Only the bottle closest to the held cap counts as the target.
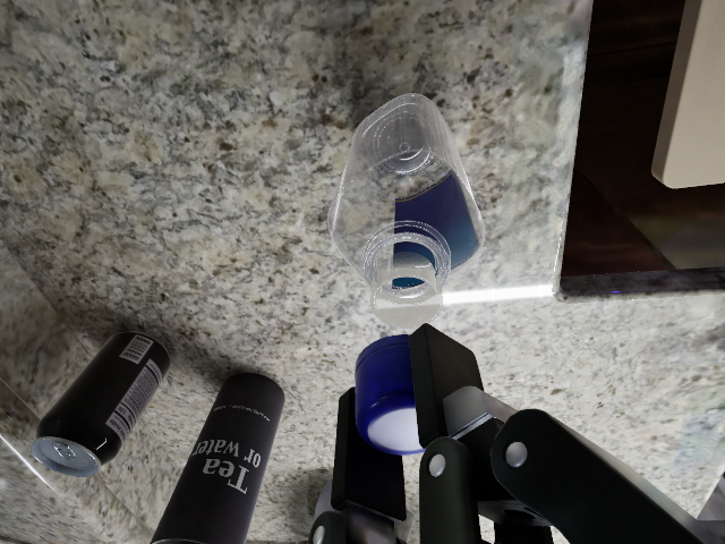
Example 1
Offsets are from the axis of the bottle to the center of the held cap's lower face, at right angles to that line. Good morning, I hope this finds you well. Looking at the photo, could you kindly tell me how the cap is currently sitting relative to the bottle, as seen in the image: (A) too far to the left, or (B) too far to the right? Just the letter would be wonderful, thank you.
A

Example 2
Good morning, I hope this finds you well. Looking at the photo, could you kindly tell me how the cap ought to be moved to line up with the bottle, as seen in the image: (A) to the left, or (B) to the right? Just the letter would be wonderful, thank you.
B

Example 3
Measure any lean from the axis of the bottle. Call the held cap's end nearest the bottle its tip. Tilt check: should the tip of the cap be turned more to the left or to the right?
right

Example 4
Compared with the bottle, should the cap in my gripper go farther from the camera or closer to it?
It should go closer to the camera.

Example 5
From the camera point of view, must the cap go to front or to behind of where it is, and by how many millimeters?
To front, 13 mm

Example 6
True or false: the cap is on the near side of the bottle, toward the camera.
False
